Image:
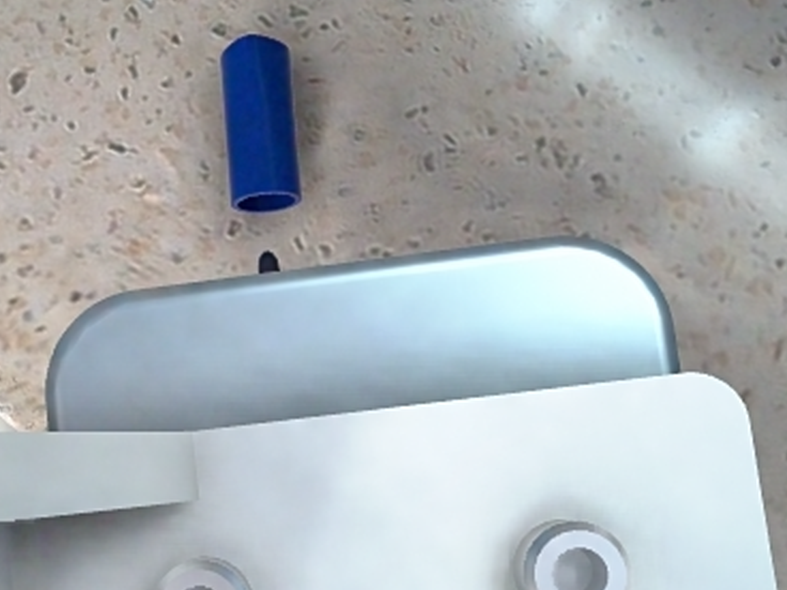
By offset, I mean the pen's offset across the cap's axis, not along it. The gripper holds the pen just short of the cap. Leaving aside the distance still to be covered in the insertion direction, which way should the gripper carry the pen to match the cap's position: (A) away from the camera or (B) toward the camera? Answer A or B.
A
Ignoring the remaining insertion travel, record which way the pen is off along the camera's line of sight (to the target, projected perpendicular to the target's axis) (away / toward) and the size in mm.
Toward, 8 mm
